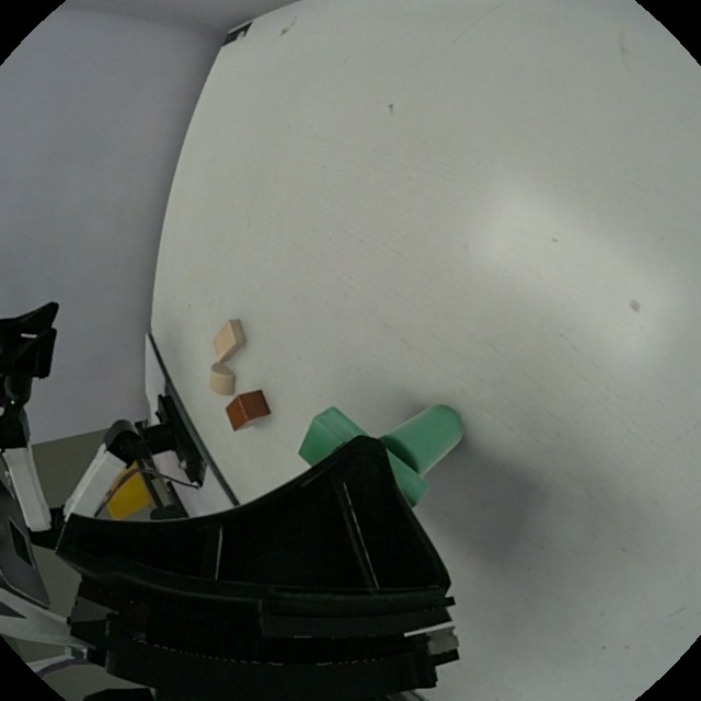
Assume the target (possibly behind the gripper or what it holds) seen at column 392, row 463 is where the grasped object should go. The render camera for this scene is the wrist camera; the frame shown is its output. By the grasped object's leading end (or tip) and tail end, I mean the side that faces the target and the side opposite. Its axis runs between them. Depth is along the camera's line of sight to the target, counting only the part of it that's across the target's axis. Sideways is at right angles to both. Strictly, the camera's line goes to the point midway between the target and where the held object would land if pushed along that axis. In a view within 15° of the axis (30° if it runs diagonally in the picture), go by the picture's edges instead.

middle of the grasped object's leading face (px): [368, 461]
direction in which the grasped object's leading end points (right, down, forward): [0.57, -0.24, 0.79]
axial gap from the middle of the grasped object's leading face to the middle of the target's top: 9.5 mm
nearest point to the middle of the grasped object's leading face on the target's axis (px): [381, 471]
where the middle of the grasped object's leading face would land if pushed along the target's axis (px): [379, 454]

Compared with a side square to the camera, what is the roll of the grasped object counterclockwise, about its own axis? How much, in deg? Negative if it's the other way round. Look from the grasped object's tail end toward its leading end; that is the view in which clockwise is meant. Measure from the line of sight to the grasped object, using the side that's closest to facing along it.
8

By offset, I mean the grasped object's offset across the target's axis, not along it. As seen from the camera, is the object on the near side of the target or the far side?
far

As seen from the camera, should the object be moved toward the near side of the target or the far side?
near

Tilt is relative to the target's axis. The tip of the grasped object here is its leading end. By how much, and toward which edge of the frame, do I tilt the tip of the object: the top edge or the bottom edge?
8° toward the bottom edge
